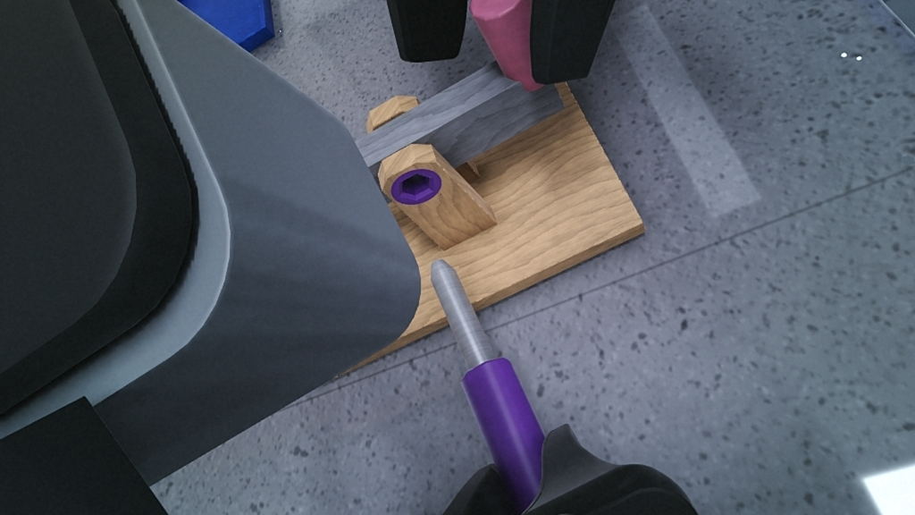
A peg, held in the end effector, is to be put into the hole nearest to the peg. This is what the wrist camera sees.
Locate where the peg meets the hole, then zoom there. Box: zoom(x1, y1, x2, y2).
zoom(270, 50, 550, 330)
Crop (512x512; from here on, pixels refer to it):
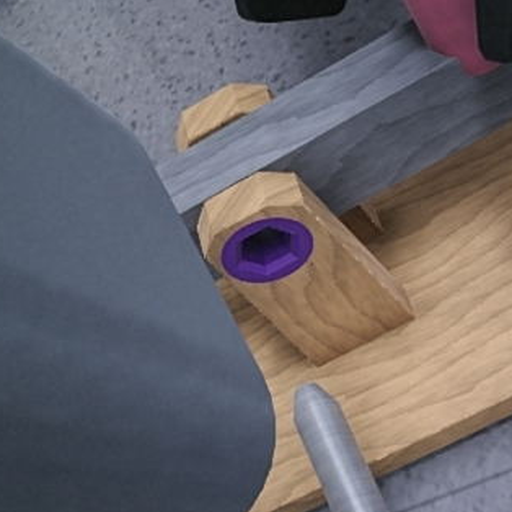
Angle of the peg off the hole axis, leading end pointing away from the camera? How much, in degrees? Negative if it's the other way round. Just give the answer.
-5
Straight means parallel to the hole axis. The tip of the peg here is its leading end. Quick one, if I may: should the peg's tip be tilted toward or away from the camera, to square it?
Away
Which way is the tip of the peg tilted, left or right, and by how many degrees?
Left, 7 degrees
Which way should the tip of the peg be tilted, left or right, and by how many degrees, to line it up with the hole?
Right, 7 degrees
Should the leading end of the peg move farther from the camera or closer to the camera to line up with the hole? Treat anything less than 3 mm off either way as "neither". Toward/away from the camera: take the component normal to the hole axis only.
neither
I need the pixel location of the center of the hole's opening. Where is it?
x=267, y=250
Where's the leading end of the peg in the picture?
x=305, y=388
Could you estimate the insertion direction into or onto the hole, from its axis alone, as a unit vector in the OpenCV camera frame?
[-0.25, -0.80, 0.55]
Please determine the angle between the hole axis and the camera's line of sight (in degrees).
49
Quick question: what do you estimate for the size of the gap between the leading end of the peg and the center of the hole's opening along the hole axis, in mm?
31
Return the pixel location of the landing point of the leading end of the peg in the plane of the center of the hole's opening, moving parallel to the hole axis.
x=266, y=251
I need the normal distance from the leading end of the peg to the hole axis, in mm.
0
